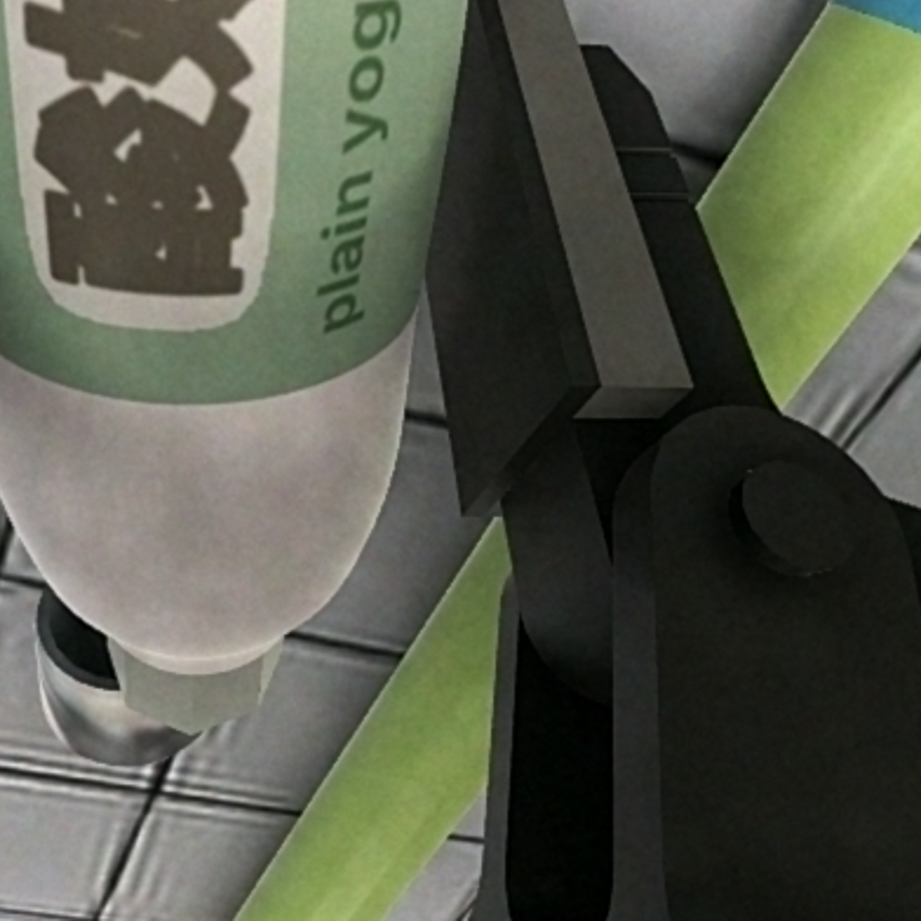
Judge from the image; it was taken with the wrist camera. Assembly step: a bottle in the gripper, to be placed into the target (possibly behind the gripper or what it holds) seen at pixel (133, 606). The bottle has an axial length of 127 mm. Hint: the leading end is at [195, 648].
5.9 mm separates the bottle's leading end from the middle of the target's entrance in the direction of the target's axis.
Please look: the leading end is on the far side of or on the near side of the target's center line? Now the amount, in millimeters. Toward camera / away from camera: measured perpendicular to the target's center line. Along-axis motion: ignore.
near side, 11.7 mm

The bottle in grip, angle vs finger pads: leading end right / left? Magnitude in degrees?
right, 1°

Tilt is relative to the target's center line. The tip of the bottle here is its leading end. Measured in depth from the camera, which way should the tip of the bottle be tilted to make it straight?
Toward the camera

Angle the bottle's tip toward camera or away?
toward

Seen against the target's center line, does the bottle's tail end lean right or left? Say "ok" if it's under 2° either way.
ok
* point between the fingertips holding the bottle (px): [213, 92]
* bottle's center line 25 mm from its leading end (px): [197, 496]
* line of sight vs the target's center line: 40°
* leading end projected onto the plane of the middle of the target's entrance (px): [195, 682]
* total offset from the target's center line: 13.9 mm
